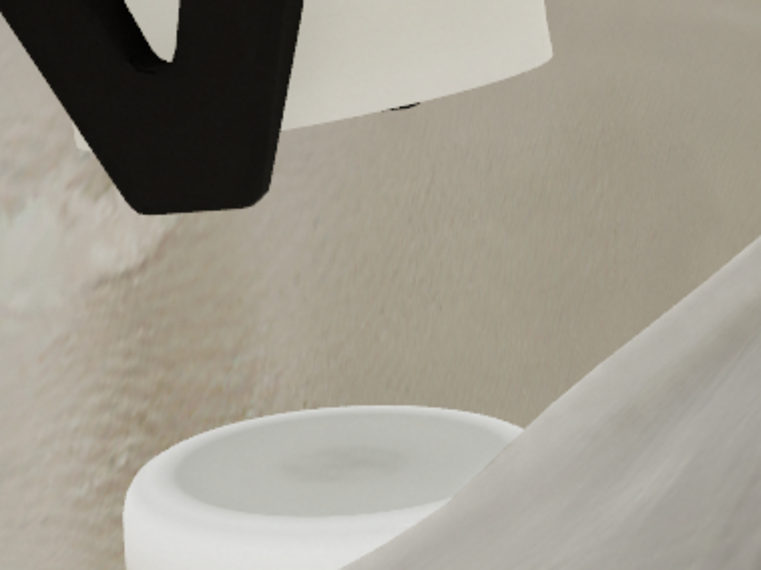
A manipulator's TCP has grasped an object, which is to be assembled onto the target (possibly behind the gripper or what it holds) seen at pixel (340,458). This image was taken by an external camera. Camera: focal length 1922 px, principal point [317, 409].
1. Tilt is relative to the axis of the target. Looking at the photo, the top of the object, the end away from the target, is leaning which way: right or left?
left

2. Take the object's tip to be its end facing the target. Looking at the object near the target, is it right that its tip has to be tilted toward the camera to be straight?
No

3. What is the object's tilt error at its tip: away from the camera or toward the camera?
The tip is off by 2° toward the camera.

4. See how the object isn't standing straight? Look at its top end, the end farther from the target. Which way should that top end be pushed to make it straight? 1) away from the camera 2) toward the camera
2
